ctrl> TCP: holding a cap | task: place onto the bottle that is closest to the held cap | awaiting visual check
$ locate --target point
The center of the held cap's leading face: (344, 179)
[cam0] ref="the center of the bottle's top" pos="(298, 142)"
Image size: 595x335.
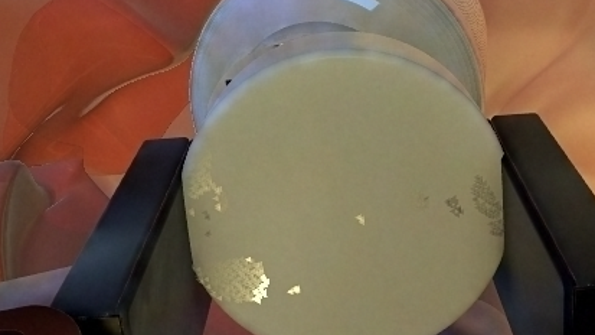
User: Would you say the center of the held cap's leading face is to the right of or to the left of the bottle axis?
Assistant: right
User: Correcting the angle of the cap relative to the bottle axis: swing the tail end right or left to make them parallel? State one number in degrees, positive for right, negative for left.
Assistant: -12
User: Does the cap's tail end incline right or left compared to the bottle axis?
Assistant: right
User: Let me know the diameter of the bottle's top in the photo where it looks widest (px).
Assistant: 202 px
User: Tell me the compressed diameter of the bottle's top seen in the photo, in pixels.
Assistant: 184 px
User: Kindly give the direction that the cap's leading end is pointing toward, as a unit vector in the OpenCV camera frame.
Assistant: [0.00, -0.23, 0.97]
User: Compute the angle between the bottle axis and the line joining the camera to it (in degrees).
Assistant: 24°
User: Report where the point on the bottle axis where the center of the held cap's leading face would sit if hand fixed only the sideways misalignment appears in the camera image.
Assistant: (269, 176)
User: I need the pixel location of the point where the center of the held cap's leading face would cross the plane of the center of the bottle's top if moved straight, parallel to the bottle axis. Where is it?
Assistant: (364, 143)
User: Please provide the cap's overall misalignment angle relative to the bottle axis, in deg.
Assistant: 12°
